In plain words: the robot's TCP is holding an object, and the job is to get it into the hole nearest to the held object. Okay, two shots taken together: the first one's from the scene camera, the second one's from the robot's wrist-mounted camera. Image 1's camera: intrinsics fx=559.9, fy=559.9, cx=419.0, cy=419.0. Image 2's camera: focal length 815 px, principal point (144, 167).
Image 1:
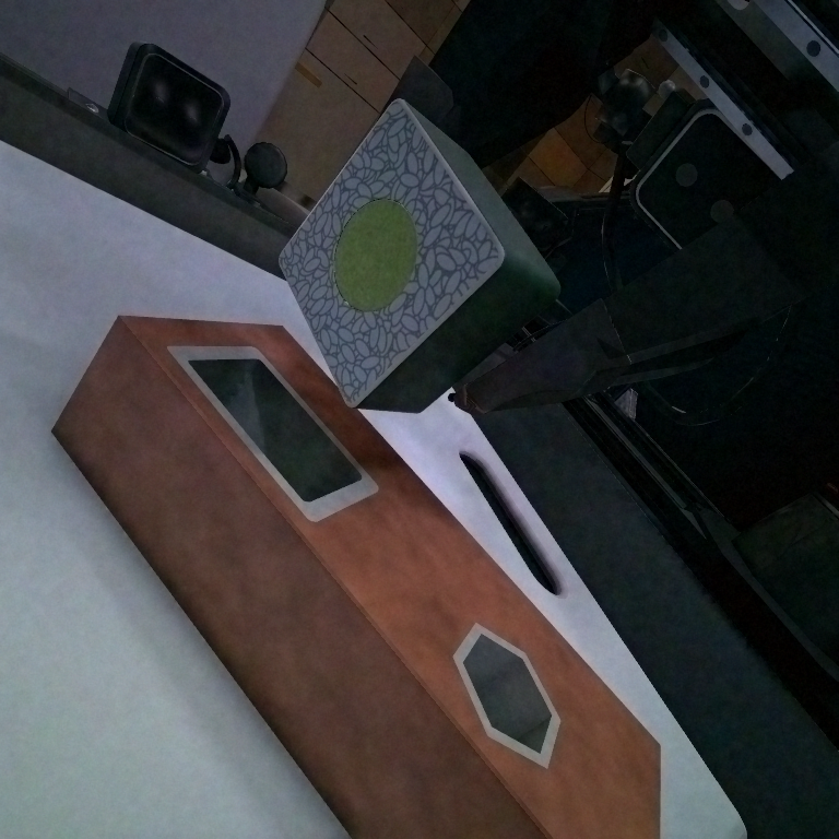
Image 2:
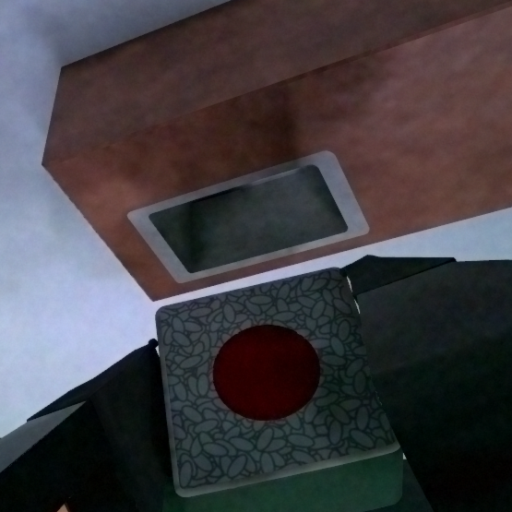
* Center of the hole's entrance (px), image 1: (280, 422)
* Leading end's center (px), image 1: (346, 339)
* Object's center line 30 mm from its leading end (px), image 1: (455, 229)
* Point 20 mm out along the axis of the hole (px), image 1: (334, 354)
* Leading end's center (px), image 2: (253, 313)
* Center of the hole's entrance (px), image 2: (248, 222)
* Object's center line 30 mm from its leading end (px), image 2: (289, 457)
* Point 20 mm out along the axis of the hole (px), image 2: (251, 296)
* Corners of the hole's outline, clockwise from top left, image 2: (146, 214), (315, 162), (349, 231), (189, 274)
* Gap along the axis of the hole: 24.1 mm
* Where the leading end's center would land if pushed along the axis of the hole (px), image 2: (248, 222)
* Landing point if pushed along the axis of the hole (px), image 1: (280, 422)
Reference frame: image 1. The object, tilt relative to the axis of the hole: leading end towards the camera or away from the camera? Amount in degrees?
Away, 8°
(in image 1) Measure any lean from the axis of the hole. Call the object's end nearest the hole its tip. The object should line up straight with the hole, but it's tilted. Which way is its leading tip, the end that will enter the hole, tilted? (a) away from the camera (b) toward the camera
a
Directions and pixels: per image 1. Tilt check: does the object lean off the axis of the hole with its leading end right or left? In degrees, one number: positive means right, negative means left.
-5
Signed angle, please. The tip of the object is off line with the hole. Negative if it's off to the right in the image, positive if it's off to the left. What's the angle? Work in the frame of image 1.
5°
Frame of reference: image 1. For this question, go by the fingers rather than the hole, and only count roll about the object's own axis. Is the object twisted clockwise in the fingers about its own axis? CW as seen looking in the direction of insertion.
Yes
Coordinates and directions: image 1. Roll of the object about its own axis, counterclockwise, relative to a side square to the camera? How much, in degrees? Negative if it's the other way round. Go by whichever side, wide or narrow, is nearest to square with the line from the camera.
-36
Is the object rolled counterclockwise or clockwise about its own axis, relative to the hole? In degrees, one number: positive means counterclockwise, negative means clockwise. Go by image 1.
-14
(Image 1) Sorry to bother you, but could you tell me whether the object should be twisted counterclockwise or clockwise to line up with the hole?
Counterclockwise
